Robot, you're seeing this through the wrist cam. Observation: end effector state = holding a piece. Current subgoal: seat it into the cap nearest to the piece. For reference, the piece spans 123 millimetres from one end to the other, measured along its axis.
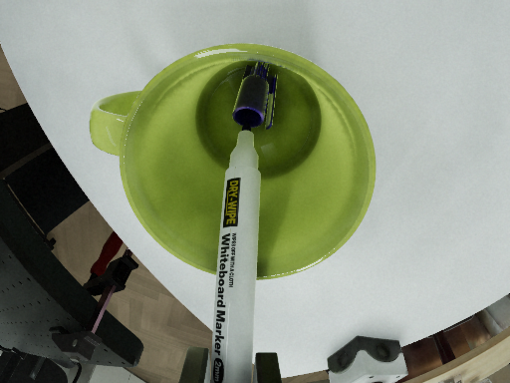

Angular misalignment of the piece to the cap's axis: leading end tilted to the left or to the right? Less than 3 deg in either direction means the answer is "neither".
left
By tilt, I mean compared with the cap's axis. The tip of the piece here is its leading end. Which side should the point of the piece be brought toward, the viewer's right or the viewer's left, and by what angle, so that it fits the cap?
The viewer's right, 6°
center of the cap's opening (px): [248, 118]
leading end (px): [247, 122]
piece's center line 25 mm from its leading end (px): [243, 167]
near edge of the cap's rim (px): [250, 109]
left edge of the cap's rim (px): [234, 115]
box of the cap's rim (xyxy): [234, 108, 261, 126]
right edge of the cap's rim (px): [261, 121]
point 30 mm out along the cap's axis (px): [236, 171]
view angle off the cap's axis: 50 deg
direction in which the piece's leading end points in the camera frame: [0.04, -0.91, 0.42]
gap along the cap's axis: 1.6 mm
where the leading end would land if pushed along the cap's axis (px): [247, 120]
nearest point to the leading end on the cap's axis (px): [247, 120]
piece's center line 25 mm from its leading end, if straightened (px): [237, 166]
